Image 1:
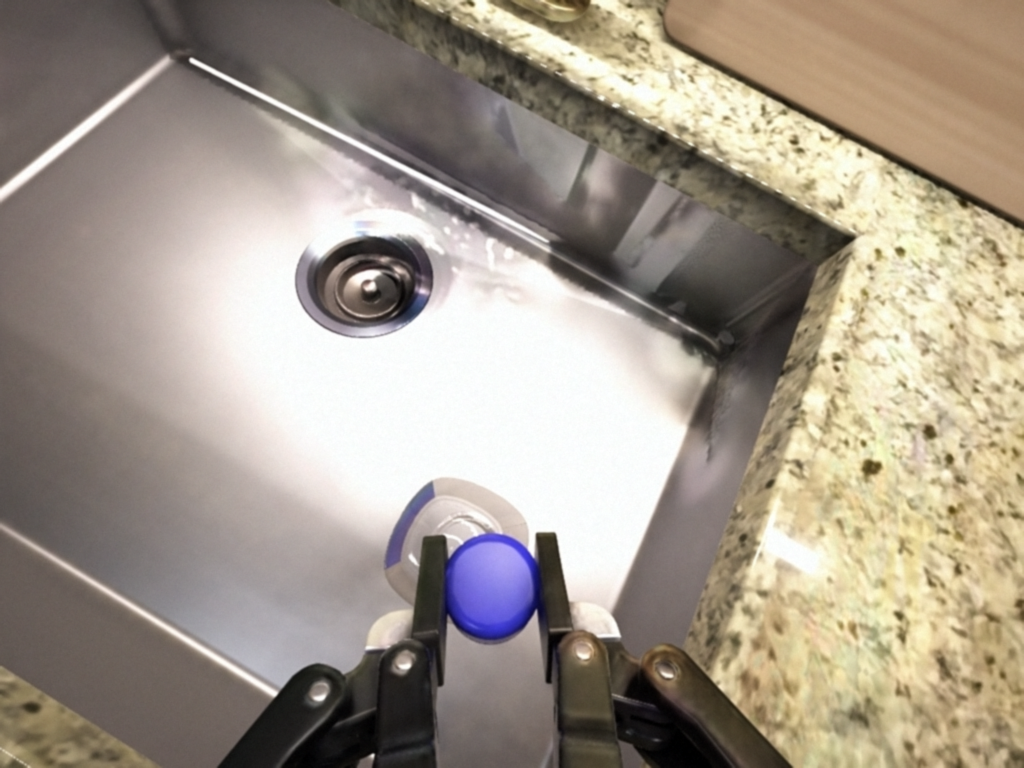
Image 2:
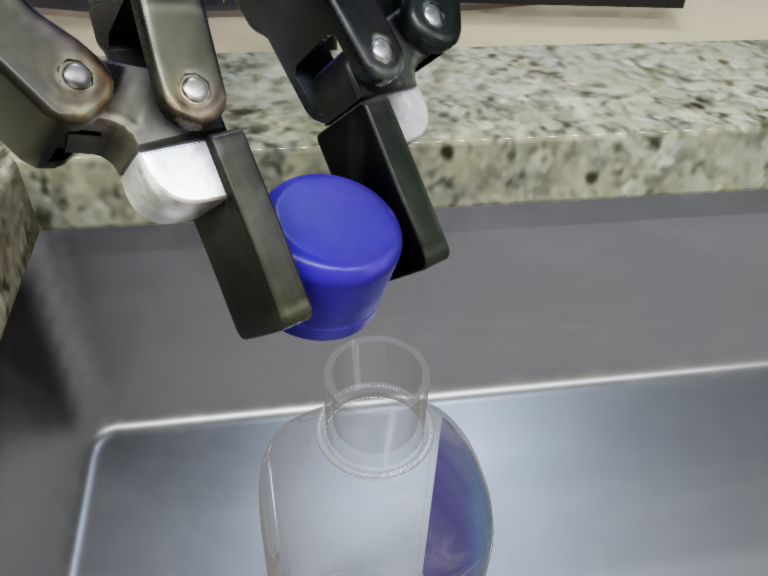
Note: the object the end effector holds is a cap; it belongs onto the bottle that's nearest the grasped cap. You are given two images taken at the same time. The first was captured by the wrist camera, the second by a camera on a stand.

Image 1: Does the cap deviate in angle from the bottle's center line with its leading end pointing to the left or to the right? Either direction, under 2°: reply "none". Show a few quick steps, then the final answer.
Leading end at (491, 594)
20 mm back along its center line: (491, 582)
If it were straight, that would be at (497, 601)
The difference has a component of 5.6 px to the left
At about 3.33 px/mm, that's 5.6 / 3.33 = 1.7 mm
Its back end leans asin(1.7 / 20) = 5° that way, so its leading end points to the right
So: Right
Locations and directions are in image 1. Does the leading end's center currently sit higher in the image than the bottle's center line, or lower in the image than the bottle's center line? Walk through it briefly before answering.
Leading end at (491, 594), bottle at (466, 549)
Gap along the axis ≈ 21.2 mm
Pushed straight on, it lands at (486, 588)
Its miss has a component of 39.6 px toward the bottom of the picture
Scale that way ≈ 2.81 px/mm
Offset = 39.6 / 2.81 = 14.1 mm
So: Lower
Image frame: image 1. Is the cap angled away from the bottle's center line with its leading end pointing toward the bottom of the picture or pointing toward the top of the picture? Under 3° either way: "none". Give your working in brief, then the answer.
Leading end at (491, 594)
20 mm back along its center line: (491, 582)
If it were straight, that would be at (497, 601)
The difference has a component of 18.5 px toward the top of the picture
At about 3.64 px/mm, that's 18.5 / 3.64 = 5.1 mm
Its back end leans asin(5.1 / 20) = 15° that way, so its leading end points toward the bottom of the picture
So: Down
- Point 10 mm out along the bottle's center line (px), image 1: (467, 549)
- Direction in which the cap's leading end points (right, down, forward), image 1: [-0.04, 0.55, 0.84]
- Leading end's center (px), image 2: (314, 286)
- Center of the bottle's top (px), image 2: (377, 373)
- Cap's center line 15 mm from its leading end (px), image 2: (327, 241)
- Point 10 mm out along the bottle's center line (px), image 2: (378, 343)
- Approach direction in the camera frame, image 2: [-0.04, 0.75, 0.66]
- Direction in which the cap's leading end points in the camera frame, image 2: [-0.26, 0.62, 0.74]
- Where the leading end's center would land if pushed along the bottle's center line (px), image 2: (316, 352)
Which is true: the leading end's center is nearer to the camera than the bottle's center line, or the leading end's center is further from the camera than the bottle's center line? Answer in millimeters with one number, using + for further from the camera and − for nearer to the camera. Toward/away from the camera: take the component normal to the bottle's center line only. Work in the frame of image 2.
6.9
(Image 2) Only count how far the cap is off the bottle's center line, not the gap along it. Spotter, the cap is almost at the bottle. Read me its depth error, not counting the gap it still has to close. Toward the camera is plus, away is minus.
-6.9 mm
